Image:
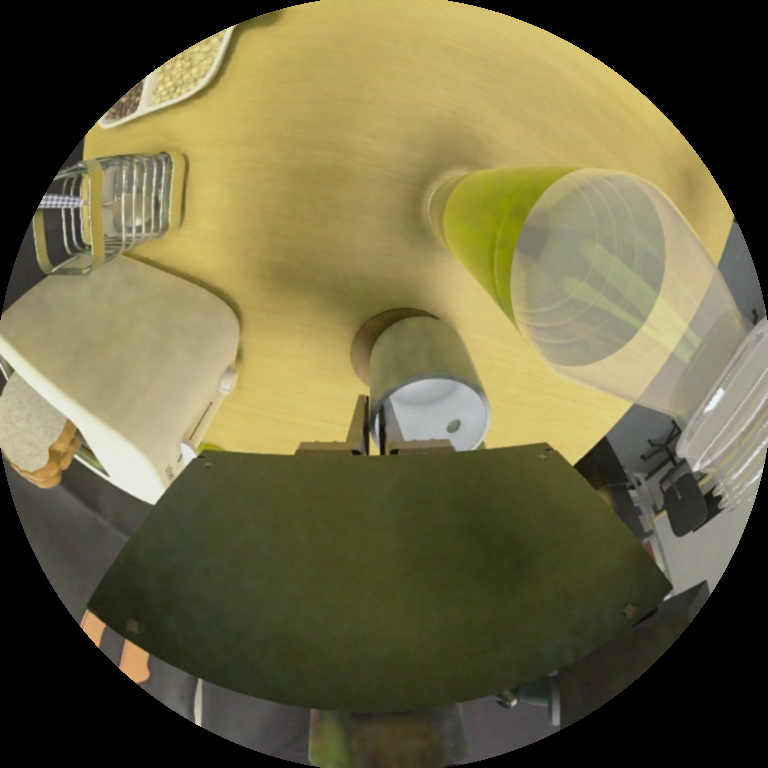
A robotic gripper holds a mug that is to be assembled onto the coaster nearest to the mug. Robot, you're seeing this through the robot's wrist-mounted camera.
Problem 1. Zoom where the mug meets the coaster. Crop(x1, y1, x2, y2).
crop(300, 280, 550, 530)
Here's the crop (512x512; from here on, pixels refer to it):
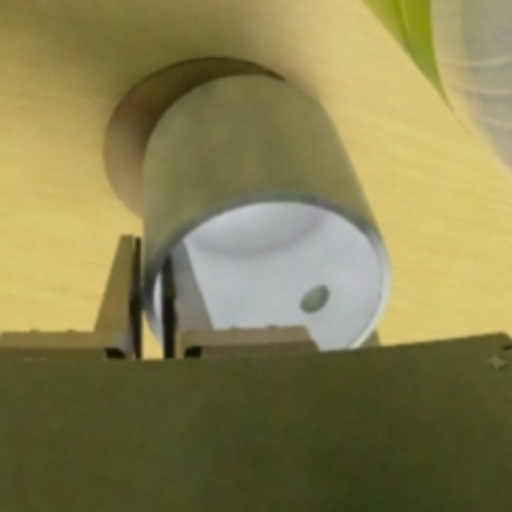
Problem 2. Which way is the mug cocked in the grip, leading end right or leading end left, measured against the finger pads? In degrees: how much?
Right, 4 degrees
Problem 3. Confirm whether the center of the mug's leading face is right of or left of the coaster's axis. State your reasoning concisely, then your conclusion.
Leading end at (245, 170), coaster at (213, 159)
Gap along the axis ≈ 11.6 mm
Pushed straight on, it lands at (242, 155)
Its miss has a component of 29.8 px right
Scale that way ≈ 2.18 px/mm
Offset = 29.8 / 2.18 = 13.7 mm
Final answer: Right
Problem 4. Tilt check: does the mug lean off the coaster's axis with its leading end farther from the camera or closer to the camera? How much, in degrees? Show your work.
Leading end at (245, 170)
50 mm back along its center line: (257, 233)
If it were straight, that would be at (258, 251)
The difference has a component of 16.7 px closer to the camera
At about 1.93 px/mm, that's 16.7 / 1.93 = 8.7 mm
Its tail end leans asin(8.7 / 50) = 10° that way, so its leading end points farther from the camera
Final answer: Farther, 10 degrees
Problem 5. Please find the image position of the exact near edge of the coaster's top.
(196, 60)
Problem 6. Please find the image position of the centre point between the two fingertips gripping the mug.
(151, 268)
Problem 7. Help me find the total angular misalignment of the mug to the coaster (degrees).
10 degrees
